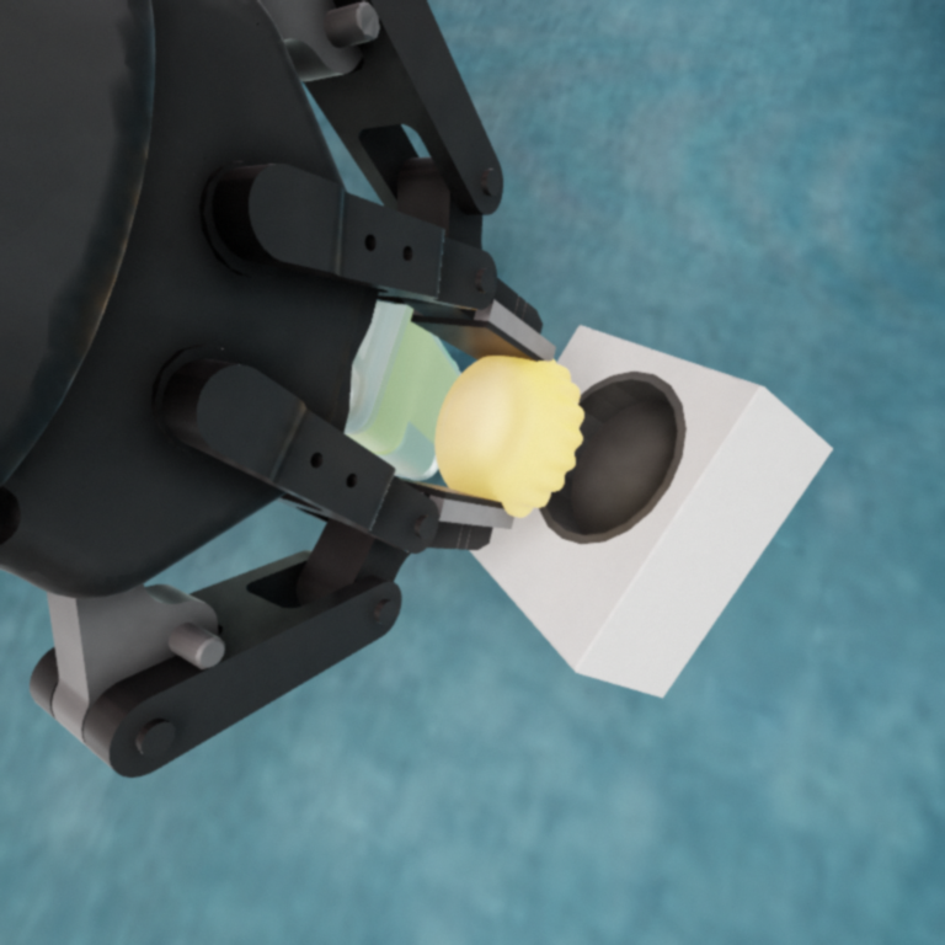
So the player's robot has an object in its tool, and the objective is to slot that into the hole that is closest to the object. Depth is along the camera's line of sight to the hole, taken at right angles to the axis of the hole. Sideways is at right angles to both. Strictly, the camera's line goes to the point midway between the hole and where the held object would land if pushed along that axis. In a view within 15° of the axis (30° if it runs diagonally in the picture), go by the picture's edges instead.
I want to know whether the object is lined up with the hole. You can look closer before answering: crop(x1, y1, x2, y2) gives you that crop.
crop(370, 260, 680, 570)
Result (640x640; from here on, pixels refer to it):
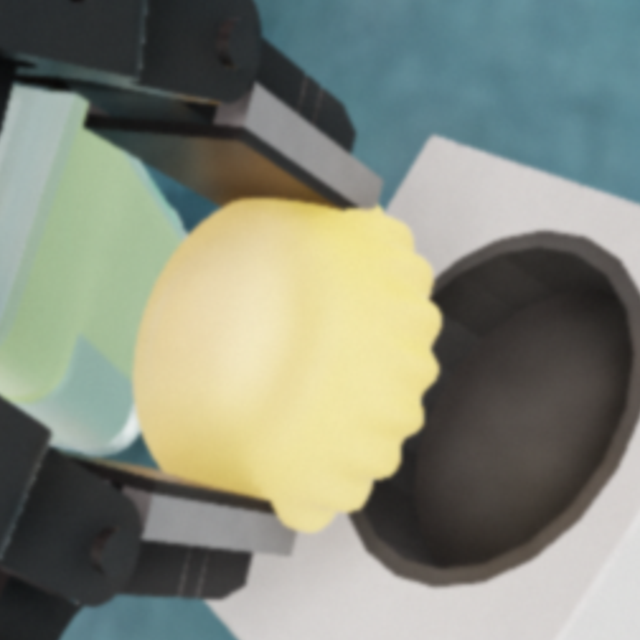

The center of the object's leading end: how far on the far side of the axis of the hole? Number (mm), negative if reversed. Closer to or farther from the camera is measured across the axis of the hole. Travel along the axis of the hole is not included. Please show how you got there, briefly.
Leading end at (318, 370), hole at (480, 403)
Gap along the axis ≈ 20.4 mm
Pushed straight in, it lands at (418, 426)
Its miss has a component of 41.8 px further from the camera
Scale that way ≈ 4.81 px/mm
Offset = 41.8 / 4.81 = 8.7 mm
Answer: 8.7

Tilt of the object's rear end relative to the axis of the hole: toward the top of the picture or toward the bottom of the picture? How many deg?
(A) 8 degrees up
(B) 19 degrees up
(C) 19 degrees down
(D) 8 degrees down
D

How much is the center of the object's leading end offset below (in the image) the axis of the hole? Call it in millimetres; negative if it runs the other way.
7.2

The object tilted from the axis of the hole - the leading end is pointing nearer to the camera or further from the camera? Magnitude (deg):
8 degrees further

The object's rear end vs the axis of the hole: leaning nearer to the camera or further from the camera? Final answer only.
nearer
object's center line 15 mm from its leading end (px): (237, 343)
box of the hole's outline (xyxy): [354, 248, 632, 566]
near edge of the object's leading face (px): (427, 433)
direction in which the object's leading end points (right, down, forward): [0.74, 0.20, 0.64]
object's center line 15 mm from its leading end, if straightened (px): (237, 324)
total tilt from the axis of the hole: 11 degrees
